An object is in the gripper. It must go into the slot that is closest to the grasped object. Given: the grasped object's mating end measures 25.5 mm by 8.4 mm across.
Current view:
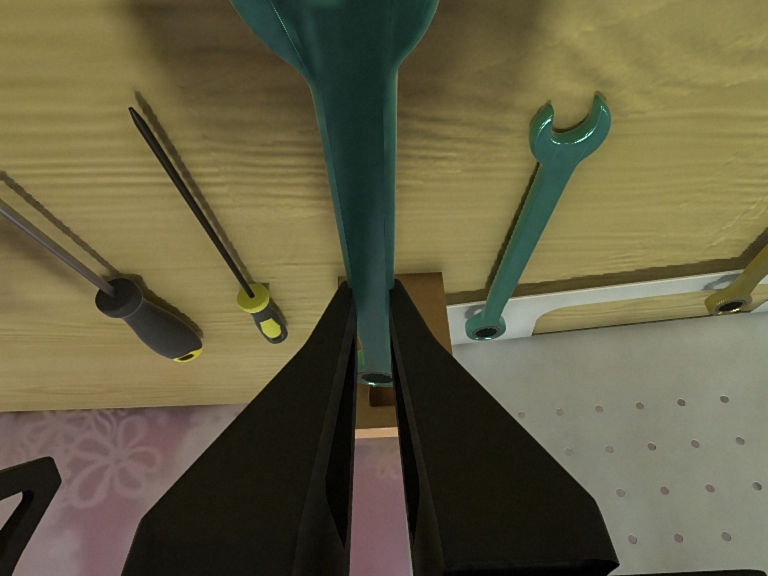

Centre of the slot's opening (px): [400, 391]
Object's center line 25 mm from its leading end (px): [377, 359]
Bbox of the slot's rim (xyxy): [367, 376, 433, 407]
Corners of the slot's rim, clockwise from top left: [367, 379], [431, 376], [433, 404], [368, 407]
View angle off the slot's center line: 14°
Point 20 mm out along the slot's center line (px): [401, 379]
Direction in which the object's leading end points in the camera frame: [0.01, 0.48, 0.88]
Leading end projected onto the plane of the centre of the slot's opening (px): [379, 383]
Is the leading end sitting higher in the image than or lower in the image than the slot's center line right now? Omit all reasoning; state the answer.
Higher
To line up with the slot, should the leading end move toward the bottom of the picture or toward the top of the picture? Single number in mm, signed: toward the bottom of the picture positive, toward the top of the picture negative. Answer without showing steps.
+4
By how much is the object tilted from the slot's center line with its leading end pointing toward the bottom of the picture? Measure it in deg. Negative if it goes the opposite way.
0
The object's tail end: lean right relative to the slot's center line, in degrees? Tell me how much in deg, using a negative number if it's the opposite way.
0
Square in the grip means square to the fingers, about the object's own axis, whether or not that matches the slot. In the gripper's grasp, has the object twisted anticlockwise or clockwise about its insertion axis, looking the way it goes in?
Clockwise
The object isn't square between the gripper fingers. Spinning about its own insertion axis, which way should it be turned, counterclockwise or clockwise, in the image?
counterclockwise
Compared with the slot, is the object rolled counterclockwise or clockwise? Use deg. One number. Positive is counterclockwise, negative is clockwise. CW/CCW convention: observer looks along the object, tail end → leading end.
-8
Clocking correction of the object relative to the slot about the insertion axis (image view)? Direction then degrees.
CCW 8 deg
